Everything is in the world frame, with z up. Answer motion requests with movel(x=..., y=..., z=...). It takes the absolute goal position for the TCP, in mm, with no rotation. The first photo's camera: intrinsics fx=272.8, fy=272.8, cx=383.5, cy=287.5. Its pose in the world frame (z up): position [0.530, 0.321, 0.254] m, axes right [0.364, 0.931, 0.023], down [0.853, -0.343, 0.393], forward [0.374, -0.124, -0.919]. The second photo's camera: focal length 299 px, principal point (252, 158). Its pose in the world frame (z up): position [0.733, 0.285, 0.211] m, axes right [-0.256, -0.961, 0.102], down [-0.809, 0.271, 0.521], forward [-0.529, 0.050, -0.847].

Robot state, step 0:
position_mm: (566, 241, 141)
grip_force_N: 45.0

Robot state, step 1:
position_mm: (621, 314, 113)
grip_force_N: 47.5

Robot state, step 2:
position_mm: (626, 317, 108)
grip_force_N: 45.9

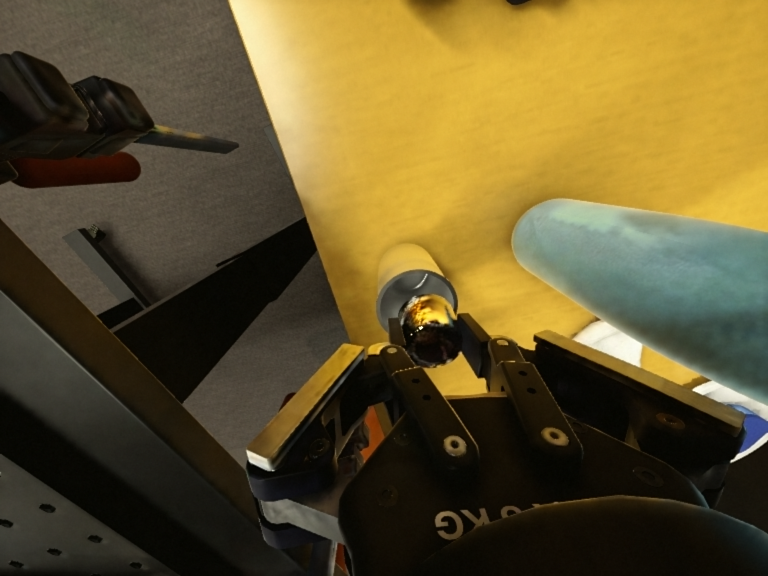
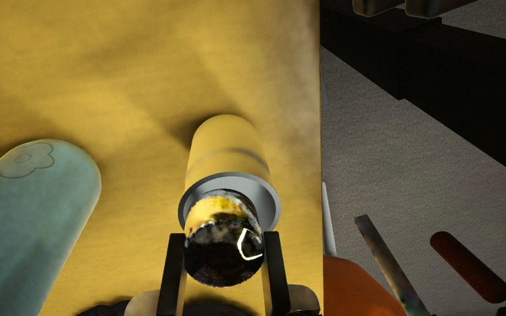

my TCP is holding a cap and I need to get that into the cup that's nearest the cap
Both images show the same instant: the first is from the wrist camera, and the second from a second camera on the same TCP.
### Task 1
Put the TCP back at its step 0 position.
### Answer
movel(x=566, y=241, z=141)
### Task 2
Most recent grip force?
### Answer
45.9 N
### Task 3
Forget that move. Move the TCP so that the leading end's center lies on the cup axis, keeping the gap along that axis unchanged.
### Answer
movel(x=622, y=313, z=108)
